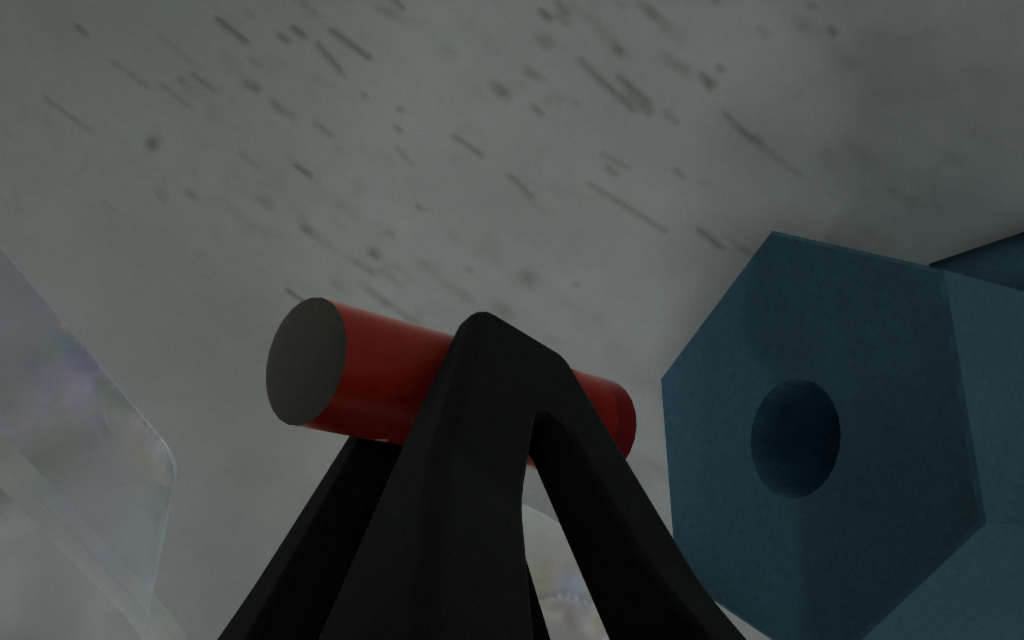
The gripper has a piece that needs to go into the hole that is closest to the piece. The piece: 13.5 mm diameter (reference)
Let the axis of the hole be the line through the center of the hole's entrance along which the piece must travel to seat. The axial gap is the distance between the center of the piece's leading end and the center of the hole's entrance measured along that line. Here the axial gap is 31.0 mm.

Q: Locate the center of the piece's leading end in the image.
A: [601, 429]

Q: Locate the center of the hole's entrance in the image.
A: [793, 438]

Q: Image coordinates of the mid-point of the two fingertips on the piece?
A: [470, 371]

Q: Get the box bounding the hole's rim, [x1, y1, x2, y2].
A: [750, 378, 840, 498]

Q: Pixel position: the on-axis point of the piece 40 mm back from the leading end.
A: [373, 376]

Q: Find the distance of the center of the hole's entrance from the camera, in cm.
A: 17.1 cm

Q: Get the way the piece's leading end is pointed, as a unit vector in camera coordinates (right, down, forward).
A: [0.68, 0.21, 0.70]

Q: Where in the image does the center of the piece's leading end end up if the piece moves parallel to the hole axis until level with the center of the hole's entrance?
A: [767, 451]

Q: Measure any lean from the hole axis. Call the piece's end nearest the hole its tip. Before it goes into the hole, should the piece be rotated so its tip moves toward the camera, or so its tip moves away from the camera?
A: It should be rotated so its tip moves toward the camera.

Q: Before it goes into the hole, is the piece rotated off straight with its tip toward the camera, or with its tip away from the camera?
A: It's rotated with its tip away from the camera.

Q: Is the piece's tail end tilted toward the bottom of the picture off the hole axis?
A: no

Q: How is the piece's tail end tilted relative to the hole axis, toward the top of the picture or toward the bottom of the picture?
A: up

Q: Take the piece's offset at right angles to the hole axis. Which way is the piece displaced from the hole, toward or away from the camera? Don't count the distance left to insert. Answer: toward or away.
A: away

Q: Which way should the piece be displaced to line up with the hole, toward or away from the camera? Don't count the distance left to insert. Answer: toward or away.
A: toward
